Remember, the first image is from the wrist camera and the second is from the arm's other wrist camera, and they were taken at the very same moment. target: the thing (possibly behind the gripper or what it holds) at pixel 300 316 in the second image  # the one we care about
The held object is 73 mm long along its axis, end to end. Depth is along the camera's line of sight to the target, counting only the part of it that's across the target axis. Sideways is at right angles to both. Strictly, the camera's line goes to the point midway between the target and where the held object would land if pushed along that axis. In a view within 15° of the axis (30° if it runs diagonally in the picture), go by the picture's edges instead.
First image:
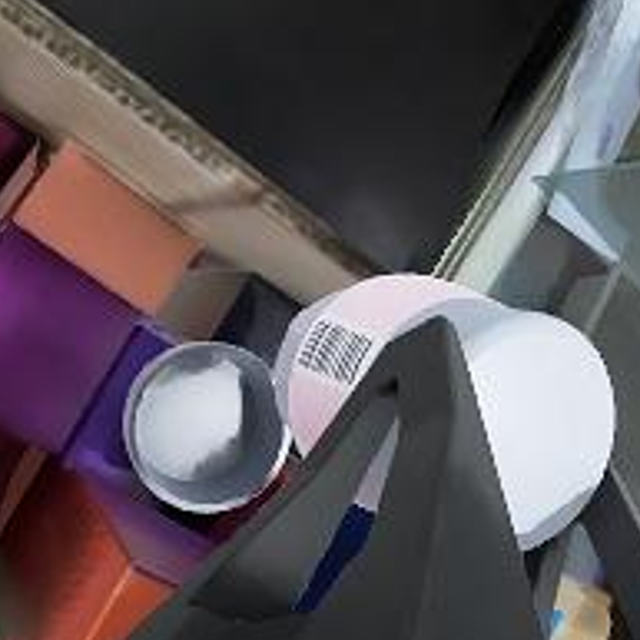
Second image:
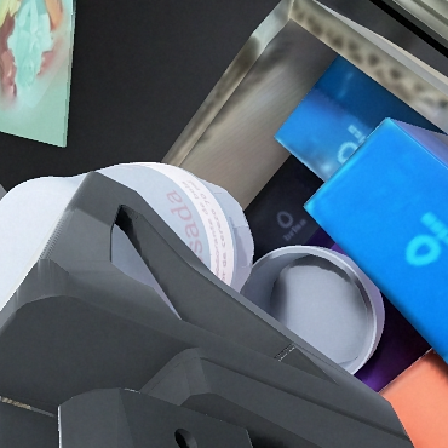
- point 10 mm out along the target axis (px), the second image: [290, 320]
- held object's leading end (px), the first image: [356, 374]
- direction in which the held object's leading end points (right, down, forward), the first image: [-0.52, -0.02, 0.85]
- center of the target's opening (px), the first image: [211, 429]
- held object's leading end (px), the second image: [189, 246]

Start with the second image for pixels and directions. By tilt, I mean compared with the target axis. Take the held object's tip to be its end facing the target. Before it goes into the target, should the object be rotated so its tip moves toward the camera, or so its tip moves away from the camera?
It should be rotated so its tip moves toward the camera.

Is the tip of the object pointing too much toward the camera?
No

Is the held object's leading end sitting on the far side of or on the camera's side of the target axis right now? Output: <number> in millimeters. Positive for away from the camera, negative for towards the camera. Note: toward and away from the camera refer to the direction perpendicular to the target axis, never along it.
9.2

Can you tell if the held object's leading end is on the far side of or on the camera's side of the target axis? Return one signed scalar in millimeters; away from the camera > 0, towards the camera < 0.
9.2
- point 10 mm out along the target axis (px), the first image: [220, 436]
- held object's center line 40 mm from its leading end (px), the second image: [118, 258]

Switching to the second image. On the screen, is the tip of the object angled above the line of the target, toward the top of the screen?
Yes

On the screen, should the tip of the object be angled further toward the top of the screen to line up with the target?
No
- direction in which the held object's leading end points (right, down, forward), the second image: [0.63, -0.06, 0.78]

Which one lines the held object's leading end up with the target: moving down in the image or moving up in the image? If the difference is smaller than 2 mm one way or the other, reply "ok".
down
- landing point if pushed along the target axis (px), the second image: [255, 238]
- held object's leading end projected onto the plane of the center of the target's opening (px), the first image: [288, 354]
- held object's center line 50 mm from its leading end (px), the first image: [460, 415]

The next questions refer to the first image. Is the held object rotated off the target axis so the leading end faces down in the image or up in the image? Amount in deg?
up, 3°

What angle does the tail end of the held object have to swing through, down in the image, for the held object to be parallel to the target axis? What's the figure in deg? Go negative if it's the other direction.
-3
